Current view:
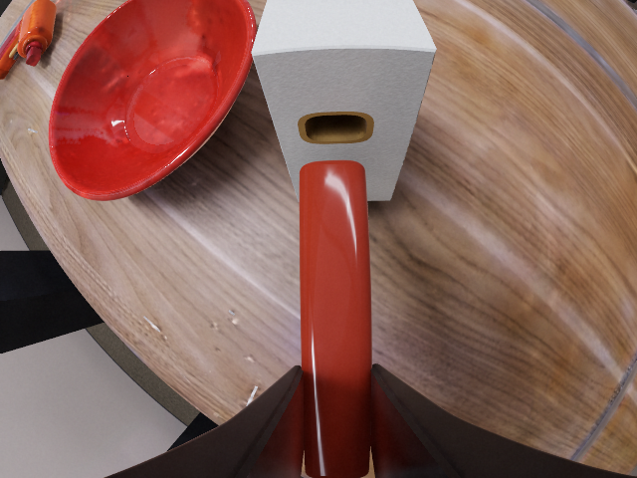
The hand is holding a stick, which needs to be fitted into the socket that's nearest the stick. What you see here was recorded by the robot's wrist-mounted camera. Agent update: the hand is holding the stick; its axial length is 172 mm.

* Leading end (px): (332, 167)
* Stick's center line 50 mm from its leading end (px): (336, 333)
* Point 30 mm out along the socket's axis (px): (338, 208)
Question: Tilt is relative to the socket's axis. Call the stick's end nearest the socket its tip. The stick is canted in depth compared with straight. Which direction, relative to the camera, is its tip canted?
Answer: Away from the camera
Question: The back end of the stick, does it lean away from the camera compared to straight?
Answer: No
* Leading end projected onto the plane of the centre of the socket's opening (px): (331, 128)
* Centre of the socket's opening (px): (336, 128)
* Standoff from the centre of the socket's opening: 15.9 mm
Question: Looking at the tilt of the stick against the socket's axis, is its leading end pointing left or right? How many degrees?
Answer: Left, 0.9°
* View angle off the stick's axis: 52.0°
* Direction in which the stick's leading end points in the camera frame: [0.00, -0.91, 0.41]
